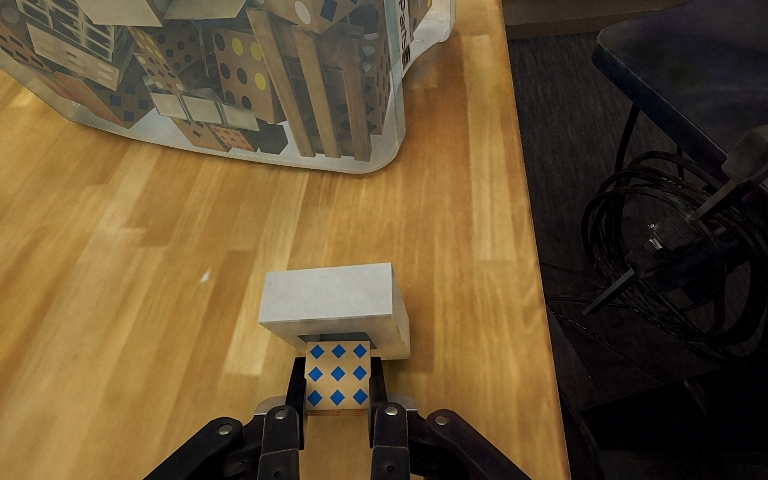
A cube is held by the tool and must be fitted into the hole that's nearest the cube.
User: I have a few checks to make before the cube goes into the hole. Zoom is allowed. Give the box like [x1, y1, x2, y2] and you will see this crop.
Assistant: [270, 290, 410, 430]
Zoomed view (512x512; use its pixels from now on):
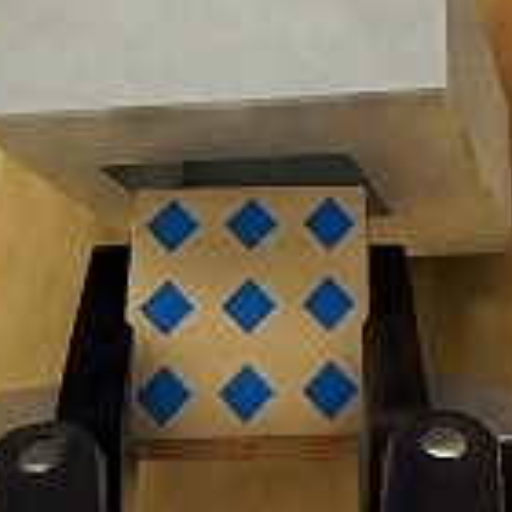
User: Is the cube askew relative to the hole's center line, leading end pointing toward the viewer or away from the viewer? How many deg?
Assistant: 0°
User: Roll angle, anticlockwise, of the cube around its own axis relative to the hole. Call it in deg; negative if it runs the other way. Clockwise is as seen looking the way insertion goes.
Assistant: -14
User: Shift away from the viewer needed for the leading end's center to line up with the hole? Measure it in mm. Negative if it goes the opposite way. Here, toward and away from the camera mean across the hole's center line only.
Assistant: 0
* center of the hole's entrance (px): [254, 192]
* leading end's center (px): [255, 209]
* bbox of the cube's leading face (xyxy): [136, 179, 368, 235]
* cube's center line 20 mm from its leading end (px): [247, 363]
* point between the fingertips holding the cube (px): [251, 306]
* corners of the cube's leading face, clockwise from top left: [136, 179], [368, 182], [356, 235], [154, 232]
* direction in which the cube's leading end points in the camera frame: [-0.01, -0.86, 0.50]
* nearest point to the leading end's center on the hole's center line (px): [253, 209]
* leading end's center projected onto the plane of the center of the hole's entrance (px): [255, 193]
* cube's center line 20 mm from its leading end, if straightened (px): [246, 362]
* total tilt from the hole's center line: 0°
